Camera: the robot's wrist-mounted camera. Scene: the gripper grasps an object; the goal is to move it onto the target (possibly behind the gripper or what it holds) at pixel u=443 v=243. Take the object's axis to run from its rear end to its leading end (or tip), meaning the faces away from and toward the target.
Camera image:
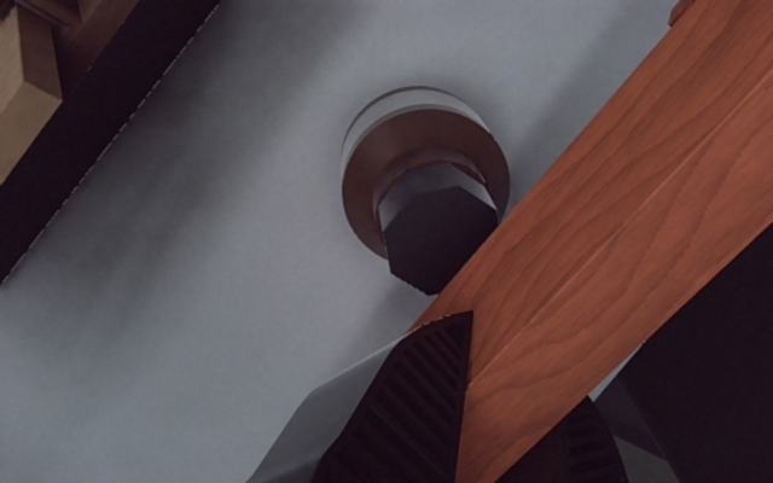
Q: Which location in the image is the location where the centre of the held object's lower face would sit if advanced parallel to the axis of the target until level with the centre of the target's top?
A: (422, 226)
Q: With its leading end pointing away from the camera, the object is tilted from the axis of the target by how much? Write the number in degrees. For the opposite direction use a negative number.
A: -10
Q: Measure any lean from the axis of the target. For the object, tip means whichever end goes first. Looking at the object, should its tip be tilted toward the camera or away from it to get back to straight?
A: away
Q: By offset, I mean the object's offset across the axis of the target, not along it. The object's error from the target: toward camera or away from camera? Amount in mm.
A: Toward camera, 6 mm.
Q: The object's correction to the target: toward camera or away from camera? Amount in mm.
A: Away from camera, 6 mm.
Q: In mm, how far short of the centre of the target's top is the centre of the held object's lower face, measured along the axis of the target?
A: 33 mm
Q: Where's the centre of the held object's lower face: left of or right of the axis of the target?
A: left
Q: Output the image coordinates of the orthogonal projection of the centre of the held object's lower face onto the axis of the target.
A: (464, 306)
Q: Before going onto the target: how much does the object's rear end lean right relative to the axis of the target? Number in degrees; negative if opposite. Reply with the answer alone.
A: 1
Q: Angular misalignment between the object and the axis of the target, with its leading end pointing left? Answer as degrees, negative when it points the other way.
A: 1
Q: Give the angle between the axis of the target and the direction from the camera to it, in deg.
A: 26
